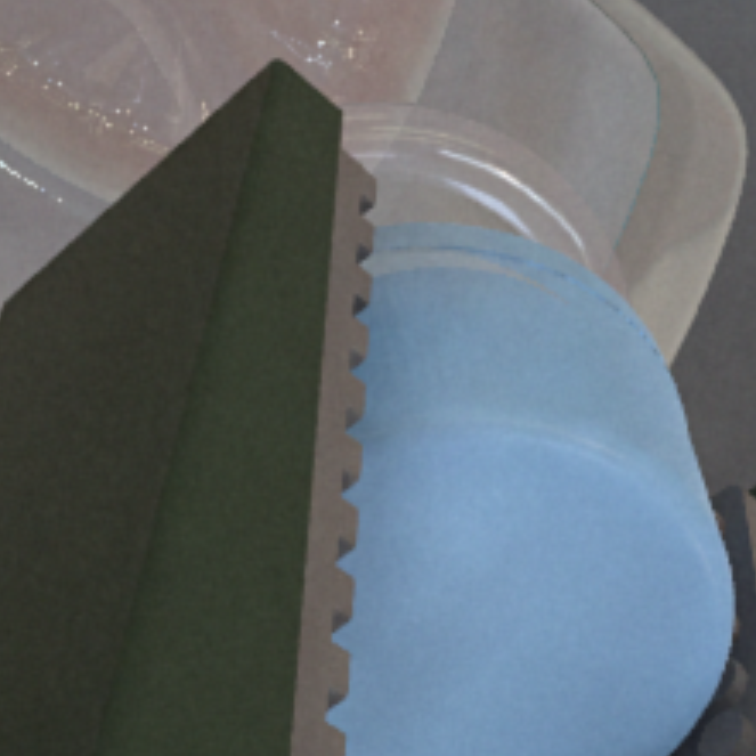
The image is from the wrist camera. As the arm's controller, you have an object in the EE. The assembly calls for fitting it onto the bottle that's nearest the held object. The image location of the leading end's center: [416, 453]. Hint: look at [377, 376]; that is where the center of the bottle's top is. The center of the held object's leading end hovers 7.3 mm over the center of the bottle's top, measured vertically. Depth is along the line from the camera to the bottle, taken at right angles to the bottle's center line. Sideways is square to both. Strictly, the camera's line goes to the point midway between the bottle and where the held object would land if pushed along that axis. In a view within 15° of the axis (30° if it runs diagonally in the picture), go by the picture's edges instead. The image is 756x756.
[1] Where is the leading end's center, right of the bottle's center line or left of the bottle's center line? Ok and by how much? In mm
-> Right, 0.1 mm

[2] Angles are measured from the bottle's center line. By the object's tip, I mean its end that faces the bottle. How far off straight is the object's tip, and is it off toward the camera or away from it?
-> 9.2°, toward the camera

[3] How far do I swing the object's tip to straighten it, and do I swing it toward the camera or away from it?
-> 9.2°, away from the camera

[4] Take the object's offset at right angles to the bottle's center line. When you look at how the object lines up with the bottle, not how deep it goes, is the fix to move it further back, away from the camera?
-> No

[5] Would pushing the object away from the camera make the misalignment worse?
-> Yes

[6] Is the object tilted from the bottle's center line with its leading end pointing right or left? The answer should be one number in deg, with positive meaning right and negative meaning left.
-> 9.9

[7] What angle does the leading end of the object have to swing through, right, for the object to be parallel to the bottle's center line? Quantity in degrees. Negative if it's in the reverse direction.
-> -9.9

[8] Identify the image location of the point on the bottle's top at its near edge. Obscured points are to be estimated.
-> [259, 132]

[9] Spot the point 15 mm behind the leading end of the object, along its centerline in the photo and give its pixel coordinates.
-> [442, 616]

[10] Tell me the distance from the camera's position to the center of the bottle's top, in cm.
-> 12.1 cm

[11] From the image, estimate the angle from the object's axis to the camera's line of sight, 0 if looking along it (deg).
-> 35.8 degrees

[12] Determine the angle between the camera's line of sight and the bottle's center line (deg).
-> 22.9 degrees

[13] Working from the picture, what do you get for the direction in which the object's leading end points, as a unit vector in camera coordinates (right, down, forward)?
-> [-0.15, -0.61, 0.78]

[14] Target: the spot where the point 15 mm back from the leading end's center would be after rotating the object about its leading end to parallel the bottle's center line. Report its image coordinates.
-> [470, 563]

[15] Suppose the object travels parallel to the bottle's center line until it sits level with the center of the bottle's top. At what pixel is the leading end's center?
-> [395, 408]

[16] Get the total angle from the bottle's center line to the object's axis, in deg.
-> 13.5 degrees
